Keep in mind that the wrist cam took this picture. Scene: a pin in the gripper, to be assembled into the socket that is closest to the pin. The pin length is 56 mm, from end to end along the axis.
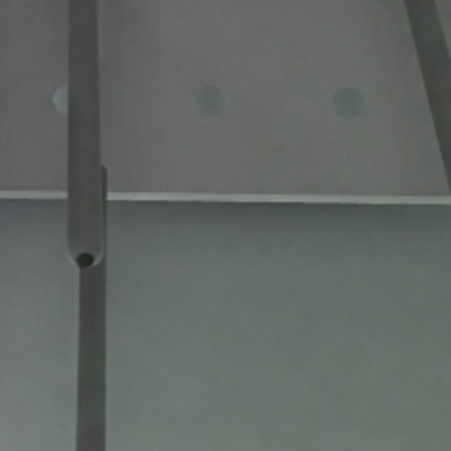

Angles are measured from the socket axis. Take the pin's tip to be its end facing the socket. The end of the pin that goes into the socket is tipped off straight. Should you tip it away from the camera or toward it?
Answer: away
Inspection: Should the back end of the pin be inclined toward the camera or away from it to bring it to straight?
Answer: The back end should be inclined 8° toward the camera.
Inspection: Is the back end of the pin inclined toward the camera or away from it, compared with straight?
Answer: The back end is inclined 8° away from the camera.
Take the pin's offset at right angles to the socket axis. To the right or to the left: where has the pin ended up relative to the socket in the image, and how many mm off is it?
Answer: To the right, 1.5 mm
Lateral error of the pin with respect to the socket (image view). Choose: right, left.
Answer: Right
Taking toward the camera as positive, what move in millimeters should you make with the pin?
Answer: -2.3 mm
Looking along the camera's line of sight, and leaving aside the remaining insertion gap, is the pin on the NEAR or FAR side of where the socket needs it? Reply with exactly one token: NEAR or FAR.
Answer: NEAR
